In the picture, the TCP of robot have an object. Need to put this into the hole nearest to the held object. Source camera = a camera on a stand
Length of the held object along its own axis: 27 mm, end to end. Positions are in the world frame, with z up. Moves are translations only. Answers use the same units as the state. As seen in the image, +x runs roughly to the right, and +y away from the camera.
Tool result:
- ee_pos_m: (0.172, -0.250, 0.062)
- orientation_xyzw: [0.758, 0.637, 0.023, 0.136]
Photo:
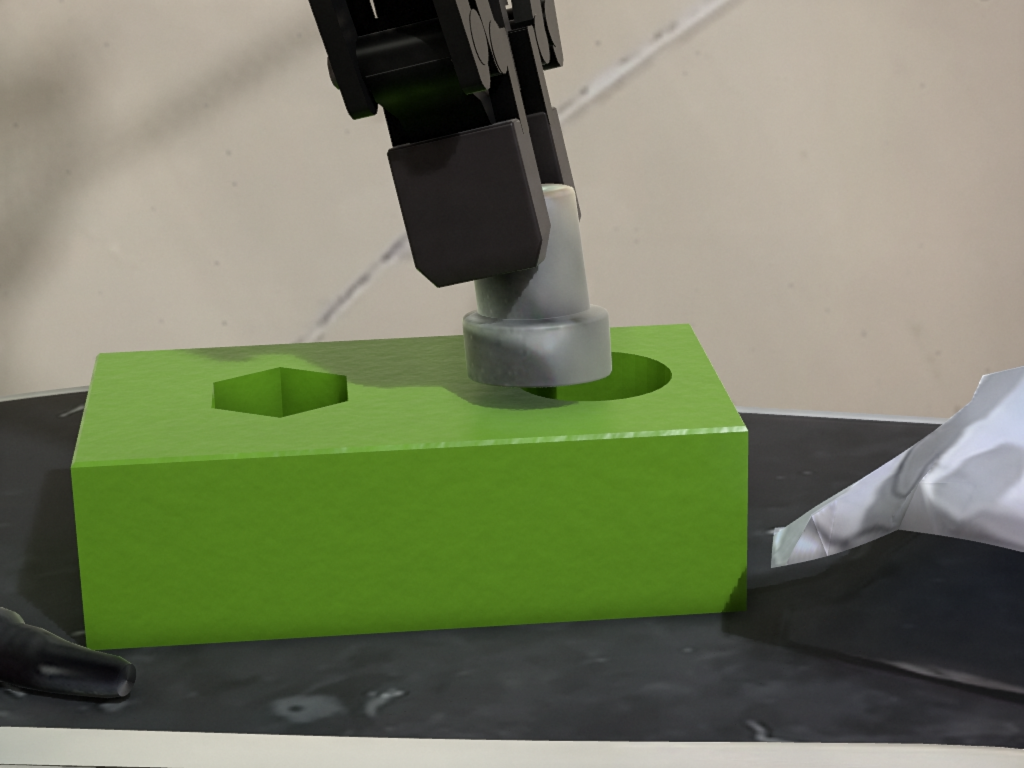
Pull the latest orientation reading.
[0.758, 0.637, 0.023, 0.136]
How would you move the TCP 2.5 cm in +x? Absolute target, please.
(0.197, -0.250, 0.062)
